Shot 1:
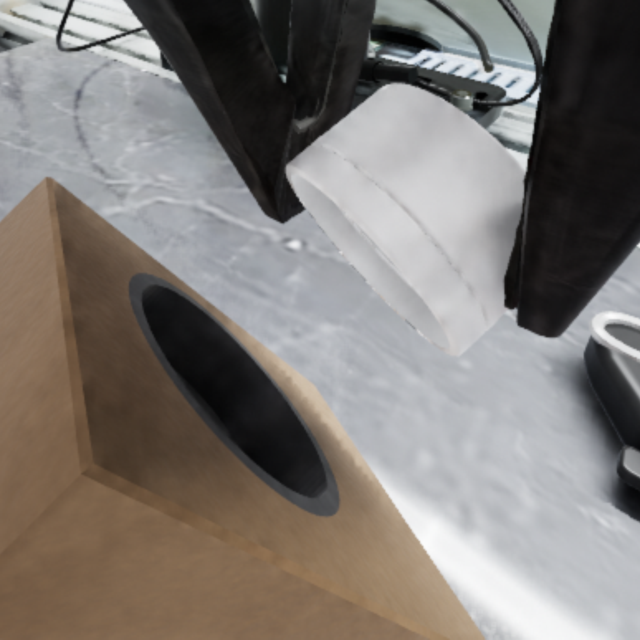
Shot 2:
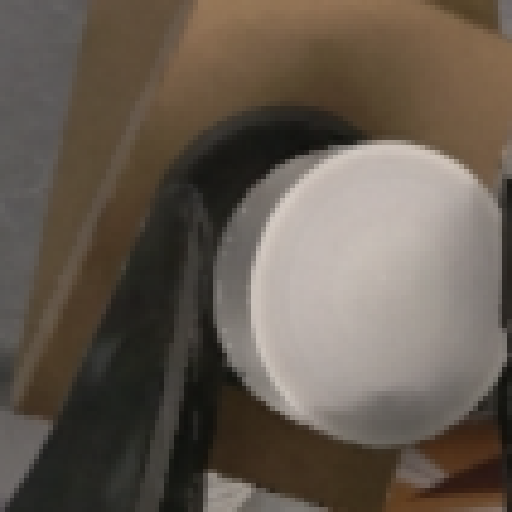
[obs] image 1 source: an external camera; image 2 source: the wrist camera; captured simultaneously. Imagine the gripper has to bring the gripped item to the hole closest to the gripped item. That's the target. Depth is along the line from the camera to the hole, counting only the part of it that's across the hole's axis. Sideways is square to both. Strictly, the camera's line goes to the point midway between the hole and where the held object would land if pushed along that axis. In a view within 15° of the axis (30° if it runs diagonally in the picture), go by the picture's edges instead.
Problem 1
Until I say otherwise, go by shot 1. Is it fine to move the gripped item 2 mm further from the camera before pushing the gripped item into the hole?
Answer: No. Swing the gripped item's back end 3.3° toward the top of the picture and 5.3° nearer to the camera, pivoting on its leading end. Then make that move, and guide it straight in.
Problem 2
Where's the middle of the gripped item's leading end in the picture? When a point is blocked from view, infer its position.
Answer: (363, 258)
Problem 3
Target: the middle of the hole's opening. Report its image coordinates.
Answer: (234, 379)
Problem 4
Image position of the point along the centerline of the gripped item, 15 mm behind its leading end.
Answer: (449, 183)
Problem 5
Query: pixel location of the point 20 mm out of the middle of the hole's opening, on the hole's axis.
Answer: (342, 272)
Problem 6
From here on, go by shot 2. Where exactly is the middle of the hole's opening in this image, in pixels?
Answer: (282, 245)
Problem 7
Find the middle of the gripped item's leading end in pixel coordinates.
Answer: (342, 282)
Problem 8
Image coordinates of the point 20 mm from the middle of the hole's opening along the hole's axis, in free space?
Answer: (323, 265)
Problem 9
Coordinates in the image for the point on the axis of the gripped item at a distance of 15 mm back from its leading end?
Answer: (386, 287)
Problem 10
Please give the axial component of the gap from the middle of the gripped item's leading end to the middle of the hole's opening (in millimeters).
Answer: 23 mm
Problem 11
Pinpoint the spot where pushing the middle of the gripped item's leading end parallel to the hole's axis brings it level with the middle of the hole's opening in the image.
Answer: (292, 257)
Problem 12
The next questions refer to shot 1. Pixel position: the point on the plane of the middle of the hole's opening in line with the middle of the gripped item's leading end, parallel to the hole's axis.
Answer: (235, 387)
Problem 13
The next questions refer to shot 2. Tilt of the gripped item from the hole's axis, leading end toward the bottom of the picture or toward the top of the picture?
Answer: down
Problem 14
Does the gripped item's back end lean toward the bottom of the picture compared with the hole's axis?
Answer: no
